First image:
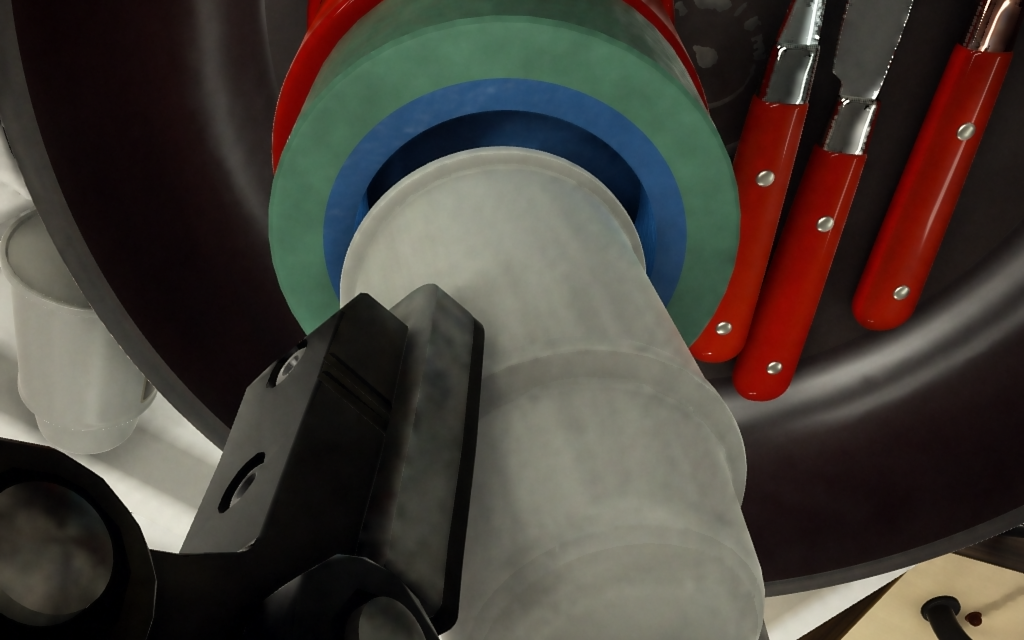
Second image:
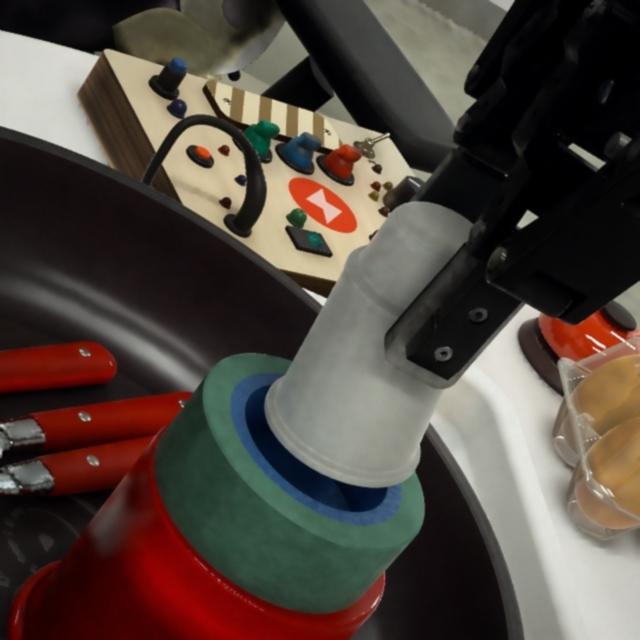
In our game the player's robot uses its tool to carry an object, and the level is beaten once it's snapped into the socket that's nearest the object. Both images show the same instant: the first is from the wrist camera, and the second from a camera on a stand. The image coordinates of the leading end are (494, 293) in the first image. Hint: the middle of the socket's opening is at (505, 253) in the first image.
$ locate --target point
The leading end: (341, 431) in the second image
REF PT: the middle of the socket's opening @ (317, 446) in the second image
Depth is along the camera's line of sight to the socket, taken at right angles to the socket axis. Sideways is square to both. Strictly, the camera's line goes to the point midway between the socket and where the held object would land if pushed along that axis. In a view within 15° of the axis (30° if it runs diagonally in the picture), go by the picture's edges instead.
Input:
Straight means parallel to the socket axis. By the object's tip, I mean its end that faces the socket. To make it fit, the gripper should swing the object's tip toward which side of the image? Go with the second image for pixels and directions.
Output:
Left
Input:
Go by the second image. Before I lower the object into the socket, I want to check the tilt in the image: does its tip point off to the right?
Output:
Yes
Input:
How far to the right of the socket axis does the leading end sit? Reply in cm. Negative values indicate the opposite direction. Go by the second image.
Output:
0.24
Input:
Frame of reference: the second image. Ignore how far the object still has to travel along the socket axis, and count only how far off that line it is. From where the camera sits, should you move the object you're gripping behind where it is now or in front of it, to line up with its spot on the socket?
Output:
In front
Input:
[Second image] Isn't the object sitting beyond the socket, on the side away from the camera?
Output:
Yes
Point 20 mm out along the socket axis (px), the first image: (507, 327)
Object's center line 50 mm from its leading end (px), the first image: (567, 503)
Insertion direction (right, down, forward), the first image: [-0.02, -0.58, 0.82]
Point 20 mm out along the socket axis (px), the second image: (356, 398)
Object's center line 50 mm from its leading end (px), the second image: (412, 290)
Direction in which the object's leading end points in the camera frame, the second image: [-0.37, 0.78, 0.50]
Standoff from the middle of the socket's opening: 0.78 cm
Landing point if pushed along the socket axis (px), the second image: (325, 449)
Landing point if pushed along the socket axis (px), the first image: (494, 266)
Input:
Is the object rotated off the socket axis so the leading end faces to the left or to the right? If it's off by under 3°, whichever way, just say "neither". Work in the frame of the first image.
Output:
Left
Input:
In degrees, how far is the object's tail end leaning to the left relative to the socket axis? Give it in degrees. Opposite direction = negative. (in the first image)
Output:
-9
